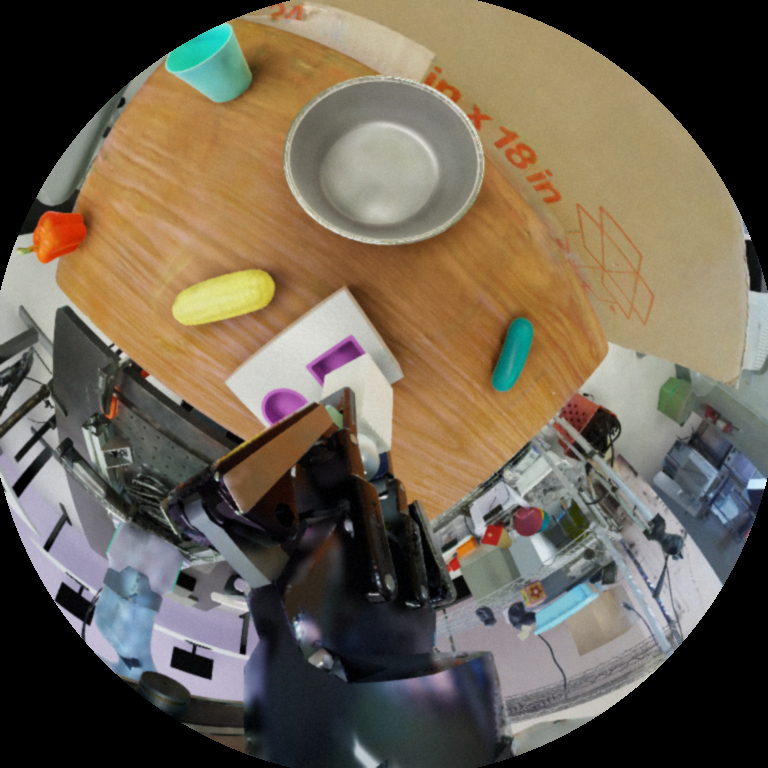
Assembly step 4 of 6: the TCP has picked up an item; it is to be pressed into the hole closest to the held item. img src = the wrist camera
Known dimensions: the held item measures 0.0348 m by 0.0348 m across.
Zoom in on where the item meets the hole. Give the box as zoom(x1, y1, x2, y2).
zoom(290, 330, 440, 480)
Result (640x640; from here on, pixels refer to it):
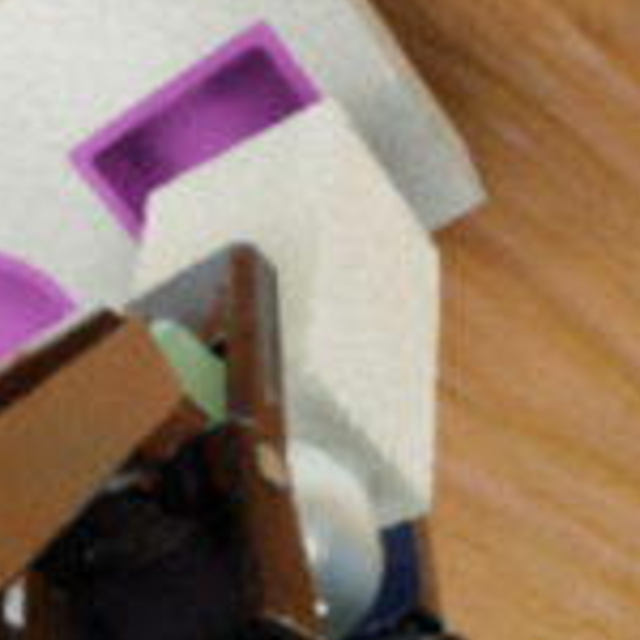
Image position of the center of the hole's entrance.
(233, 181)
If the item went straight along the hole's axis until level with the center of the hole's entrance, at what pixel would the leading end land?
(292, 183)
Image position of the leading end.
(295, 225)
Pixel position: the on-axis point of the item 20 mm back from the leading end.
(289, 302)
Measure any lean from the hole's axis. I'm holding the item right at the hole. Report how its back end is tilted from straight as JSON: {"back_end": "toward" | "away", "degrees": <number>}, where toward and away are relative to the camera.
{"back_end": "away", "degrees": 8}
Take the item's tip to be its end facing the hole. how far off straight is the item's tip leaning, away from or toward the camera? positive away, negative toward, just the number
-8°
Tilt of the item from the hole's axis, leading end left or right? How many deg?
right, 4°
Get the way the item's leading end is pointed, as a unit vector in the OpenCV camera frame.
[-0.03, -0.57, 0.82]
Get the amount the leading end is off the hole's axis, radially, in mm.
10.3 mm
